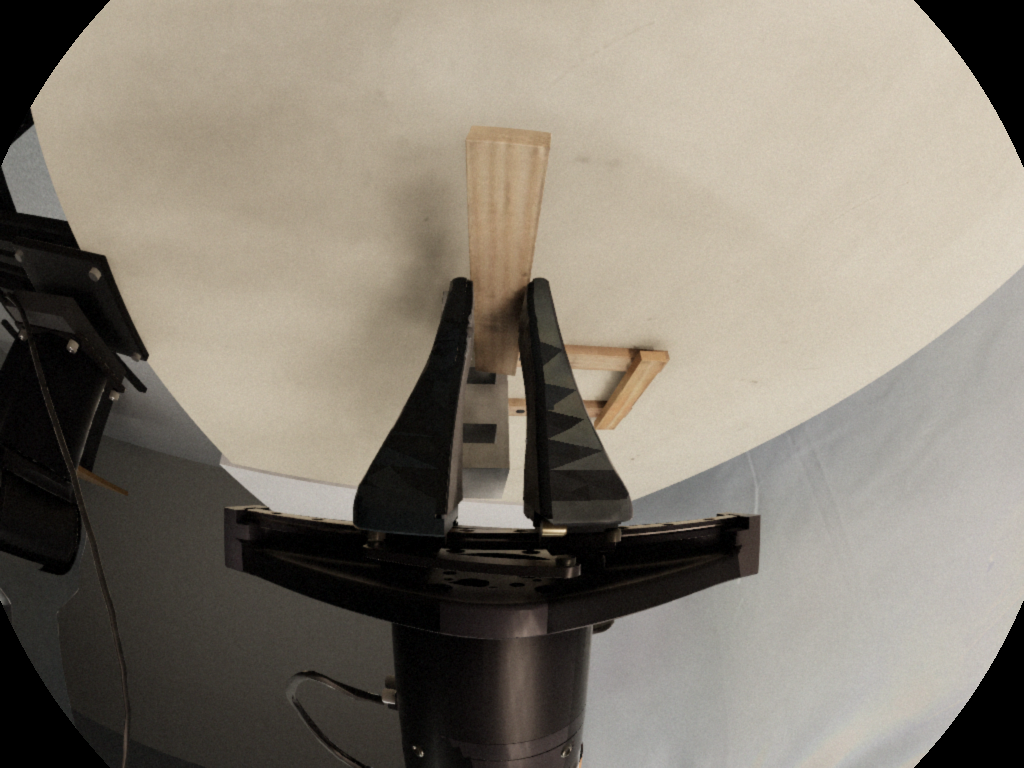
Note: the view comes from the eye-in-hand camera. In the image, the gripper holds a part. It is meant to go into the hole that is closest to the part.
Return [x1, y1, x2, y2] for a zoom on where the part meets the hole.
[390, 240, 580, 430]
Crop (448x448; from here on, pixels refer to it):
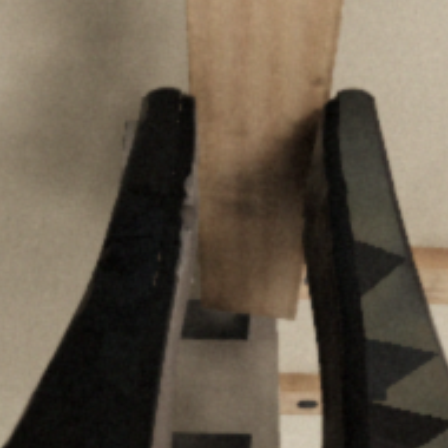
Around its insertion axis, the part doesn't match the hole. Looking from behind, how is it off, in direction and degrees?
Clockwise by 8°
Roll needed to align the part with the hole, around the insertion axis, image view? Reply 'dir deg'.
ccw 8
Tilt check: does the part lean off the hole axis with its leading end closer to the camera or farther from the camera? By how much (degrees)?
6° farther
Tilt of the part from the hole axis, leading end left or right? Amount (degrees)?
1° right
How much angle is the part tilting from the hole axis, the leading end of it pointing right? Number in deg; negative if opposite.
1
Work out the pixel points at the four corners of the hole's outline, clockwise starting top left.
(151, 298), (251, 300), (251, 340), (148, 338)
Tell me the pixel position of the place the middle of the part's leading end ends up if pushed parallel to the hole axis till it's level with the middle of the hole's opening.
(249, 307)
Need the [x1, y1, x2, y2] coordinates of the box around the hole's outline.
[148, 298, 251, 340]
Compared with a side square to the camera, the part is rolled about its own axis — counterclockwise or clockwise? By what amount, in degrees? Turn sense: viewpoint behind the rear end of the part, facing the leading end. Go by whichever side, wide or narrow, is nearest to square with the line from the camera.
5° clockwise
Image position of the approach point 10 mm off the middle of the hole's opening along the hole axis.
(201, 290)
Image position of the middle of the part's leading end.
(250, 298)
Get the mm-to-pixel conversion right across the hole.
5.3
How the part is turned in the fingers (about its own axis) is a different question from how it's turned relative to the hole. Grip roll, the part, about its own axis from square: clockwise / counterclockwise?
Clockwise
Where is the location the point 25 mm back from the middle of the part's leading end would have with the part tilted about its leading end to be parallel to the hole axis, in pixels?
(258, 216)
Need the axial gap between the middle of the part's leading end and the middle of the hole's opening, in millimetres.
3.4
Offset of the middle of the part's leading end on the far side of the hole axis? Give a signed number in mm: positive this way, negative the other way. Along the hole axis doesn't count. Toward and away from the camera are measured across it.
3.1
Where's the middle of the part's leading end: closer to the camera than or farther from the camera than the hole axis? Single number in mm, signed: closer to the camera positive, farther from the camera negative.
-3.1
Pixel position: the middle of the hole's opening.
(200, 319)
